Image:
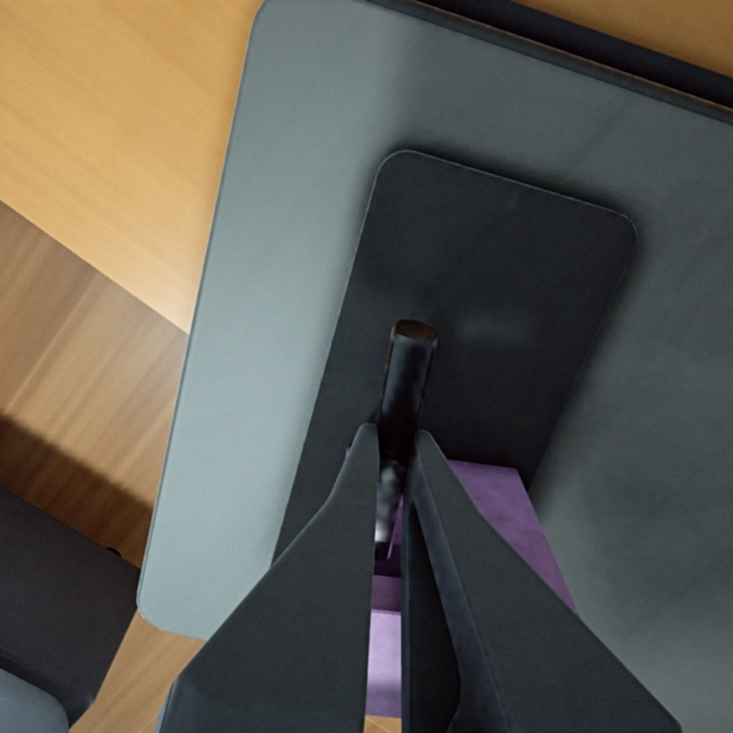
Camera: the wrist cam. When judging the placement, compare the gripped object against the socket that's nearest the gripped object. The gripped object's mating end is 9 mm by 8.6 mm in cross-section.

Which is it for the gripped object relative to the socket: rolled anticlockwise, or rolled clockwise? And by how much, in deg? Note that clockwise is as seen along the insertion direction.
6° clockwise
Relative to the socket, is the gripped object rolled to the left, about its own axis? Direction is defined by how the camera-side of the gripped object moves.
Yes
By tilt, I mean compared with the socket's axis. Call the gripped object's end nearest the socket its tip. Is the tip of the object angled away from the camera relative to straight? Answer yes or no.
yes
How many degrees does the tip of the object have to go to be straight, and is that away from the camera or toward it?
9°, toward the camera
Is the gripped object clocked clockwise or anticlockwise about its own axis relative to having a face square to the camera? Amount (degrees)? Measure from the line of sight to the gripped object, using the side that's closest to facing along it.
2° anticlockwise
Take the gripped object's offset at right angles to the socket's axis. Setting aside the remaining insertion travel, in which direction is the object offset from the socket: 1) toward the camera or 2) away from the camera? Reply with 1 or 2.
2
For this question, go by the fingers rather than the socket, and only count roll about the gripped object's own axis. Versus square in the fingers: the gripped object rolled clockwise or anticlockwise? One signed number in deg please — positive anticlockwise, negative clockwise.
-6
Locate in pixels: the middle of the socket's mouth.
[385, 559]
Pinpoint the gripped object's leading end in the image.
[372, 548]
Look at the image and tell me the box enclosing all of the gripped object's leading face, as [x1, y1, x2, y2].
[354, 532, 390, 564]
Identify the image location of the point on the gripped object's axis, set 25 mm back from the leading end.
[388, 469]
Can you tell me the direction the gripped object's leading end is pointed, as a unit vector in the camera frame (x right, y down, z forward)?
[-0.13, 0.85, 0.51]
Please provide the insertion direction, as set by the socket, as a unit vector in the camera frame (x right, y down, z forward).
[-0.14, 0.92, 0.38]
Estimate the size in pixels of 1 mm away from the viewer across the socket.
2.7
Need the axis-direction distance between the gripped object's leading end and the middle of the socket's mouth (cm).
0.1
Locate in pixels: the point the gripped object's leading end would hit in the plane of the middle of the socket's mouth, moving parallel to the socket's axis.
[372, 552]
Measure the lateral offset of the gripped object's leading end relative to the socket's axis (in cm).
0.4
